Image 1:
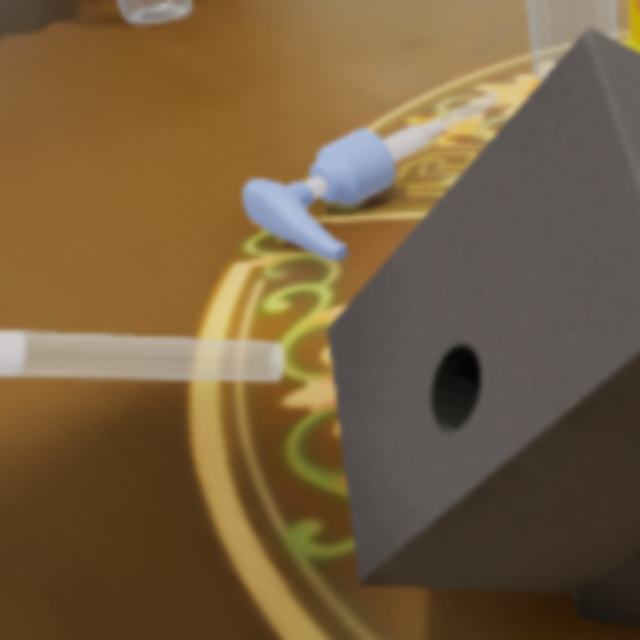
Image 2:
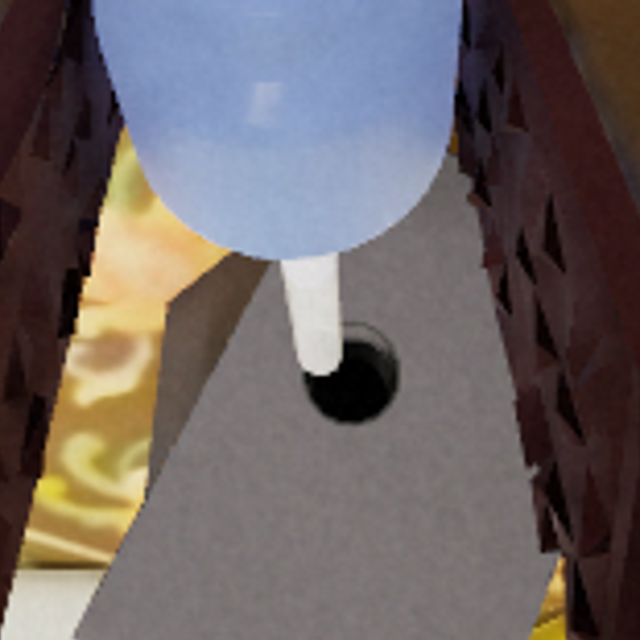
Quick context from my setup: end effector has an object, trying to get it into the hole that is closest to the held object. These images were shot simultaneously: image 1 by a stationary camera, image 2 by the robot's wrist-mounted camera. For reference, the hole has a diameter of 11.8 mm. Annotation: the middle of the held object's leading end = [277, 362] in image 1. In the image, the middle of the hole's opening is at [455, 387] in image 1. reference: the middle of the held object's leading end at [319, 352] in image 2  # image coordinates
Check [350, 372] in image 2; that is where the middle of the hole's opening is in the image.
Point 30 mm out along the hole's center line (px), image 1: [249, 349]
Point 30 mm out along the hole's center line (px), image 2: [352, 343]
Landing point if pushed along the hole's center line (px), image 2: [323, 377]
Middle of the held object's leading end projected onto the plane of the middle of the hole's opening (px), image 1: [467, 396]
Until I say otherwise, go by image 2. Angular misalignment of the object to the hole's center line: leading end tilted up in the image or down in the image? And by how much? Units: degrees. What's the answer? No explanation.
8.9 degrees down
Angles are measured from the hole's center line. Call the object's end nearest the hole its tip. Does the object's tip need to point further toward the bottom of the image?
No
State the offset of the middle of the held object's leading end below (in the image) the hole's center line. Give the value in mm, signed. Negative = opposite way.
0.6
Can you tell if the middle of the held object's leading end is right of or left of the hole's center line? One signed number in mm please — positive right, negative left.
-3.4
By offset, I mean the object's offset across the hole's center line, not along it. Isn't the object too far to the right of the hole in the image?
No
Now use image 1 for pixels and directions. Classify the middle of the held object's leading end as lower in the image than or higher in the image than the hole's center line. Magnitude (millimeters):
1.0 mm lower
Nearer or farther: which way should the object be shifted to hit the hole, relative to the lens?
Farther
